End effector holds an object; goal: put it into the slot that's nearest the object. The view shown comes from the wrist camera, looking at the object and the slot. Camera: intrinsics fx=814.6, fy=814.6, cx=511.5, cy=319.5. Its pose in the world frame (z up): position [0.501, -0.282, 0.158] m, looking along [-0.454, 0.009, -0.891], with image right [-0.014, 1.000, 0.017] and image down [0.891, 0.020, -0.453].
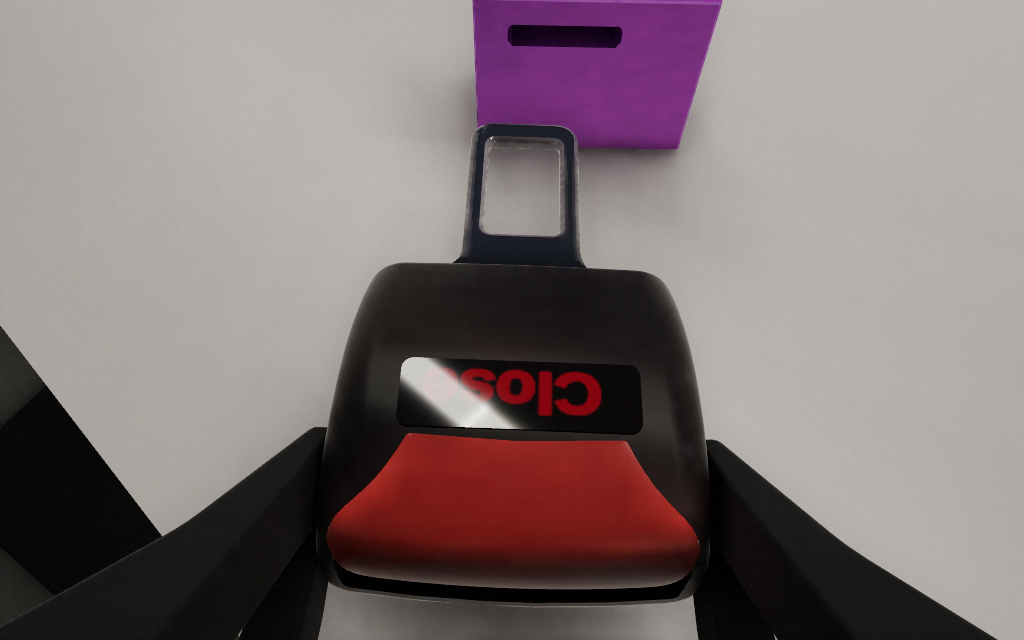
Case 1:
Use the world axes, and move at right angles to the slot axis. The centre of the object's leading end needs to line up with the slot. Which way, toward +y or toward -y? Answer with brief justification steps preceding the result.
Move to the right ≈ 7.8 mm, along [0.00, 1.00, 0.06]
Move further from the camera ≈ -3.9 mm, along [0.00, 0.06, -1.00]
y: 7.8 × 1.0 + -3.9 × 0.06 = 7.6 mm
=> +y
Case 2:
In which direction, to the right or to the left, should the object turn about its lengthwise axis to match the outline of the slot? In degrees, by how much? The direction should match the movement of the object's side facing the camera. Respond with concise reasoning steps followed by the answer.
Across its leading end, its midline runs from (478,126) to (571,129)
Matched to the slot, that would run from (478,126) to (571,129)
So it's rolled about 0°
=> 0°
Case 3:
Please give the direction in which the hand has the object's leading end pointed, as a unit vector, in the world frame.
[-0.99, 0.02, -0.15]
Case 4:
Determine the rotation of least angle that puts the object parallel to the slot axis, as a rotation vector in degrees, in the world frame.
[0, 9, 1]
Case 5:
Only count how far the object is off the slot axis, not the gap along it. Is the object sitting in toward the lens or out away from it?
out
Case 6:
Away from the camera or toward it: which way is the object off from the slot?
away
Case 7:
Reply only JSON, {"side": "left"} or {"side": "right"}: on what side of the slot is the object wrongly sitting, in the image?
{"side": "left"}
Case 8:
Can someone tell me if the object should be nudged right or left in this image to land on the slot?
It should be nudged right.
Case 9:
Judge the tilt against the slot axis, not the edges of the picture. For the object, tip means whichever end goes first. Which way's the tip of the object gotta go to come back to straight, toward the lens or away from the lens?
Toward
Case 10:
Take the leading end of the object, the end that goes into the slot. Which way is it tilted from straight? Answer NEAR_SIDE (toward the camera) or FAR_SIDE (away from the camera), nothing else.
FAR_SIDE
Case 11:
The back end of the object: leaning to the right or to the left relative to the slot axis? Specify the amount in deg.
1° left
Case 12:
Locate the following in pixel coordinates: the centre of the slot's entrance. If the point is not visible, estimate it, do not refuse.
(564,36)
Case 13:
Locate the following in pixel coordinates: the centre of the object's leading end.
(525,128)
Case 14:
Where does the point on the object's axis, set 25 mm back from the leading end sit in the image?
(522,225)
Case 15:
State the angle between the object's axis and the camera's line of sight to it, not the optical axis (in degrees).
41
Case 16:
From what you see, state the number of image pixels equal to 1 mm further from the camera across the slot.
3.9
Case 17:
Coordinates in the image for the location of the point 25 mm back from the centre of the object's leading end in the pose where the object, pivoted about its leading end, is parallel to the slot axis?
(524,239)
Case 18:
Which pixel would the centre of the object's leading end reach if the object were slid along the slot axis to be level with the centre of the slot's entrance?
(525,52)
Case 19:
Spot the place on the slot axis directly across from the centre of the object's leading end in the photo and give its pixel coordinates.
(566,113)
